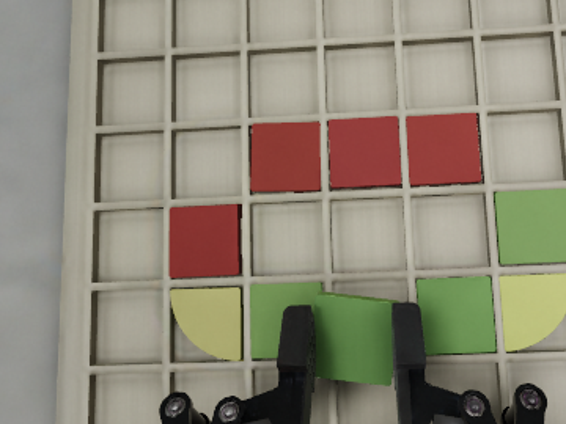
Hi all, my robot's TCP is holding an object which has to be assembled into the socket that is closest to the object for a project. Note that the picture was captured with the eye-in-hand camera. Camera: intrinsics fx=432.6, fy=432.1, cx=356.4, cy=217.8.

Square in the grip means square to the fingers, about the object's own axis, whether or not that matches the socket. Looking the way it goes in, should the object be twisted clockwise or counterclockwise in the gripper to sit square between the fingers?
It should be twisted counterclockwise in the gripper.

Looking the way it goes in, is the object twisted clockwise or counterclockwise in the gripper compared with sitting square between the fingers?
It's twisted clockwise in the gripper.
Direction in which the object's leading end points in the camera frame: [0.03, -0.09, 1.00]
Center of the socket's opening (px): [371, 318]

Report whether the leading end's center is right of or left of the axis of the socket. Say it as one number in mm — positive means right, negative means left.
-5.2

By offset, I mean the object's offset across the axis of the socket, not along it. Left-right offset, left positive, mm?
5.2 mm

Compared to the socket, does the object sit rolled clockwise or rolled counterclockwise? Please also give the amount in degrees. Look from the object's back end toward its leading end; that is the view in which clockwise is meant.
9° clockwise

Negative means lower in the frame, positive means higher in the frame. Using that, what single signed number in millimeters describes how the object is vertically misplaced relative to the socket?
-3.3 mm

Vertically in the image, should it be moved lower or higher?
Higher

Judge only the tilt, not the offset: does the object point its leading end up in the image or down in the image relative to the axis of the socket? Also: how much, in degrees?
Can't tell exactly from this view: probably between 41° up and 7° up. I'd look again from closer, or from another side.

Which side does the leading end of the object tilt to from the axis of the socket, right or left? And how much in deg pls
Can't tell exactly from this view: somewhere between 26° left and 8° right. A closer look or another angle would help.
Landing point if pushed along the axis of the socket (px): [356, 328]
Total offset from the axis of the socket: 6.1 mm
